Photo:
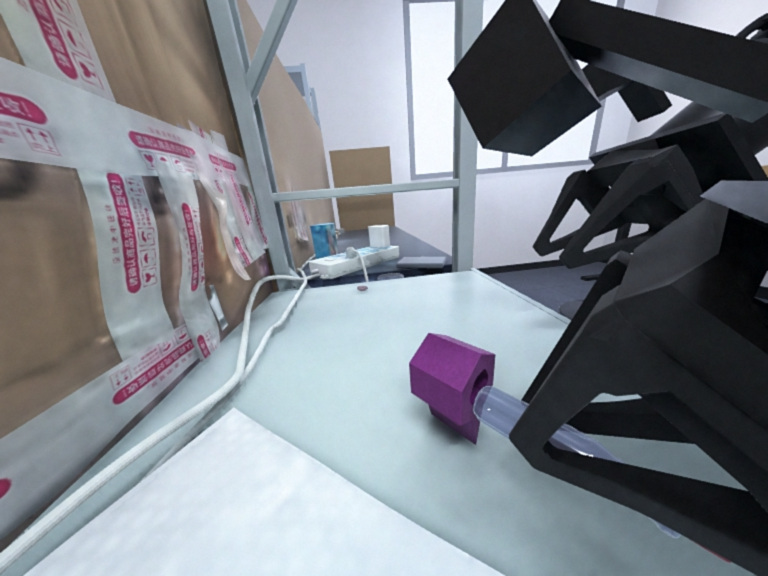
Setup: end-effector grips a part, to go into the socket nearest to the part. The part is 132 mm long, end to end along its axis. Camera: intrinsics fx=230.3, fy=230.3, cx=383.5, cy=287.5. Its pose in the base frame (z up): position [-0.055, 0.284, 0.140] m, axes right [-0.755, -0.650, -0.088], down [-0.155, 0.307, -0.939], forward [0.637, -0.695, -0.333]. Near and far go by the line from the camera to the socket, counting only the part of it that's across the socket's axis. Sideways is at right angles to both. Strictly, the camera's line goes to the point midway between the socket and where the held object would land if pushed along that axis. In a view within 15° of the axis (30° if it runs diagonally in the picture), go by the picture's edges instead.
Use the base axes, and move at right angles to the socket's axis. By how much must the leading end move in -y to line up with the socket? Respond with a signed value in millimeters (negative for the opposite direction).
3.7
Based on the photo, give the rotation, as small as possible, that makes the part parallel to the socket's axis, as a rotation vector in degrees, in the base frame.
[0, 1, 1]
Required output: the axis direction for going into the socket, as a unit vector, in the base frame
[0.99, -0.11, 0.00]
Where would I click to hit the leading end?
[477, 398]
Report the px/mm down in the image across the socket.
1.9
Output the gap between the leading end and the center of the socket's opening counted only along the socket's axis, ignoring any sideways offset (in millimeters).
1.2 mm
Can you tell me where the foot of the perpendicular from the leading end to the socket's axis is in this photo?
[481, 388]
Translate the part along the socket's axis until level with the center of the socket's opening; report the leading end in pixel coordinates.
[475, 397]
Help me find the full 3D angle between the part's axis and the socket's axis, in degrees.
1.1°
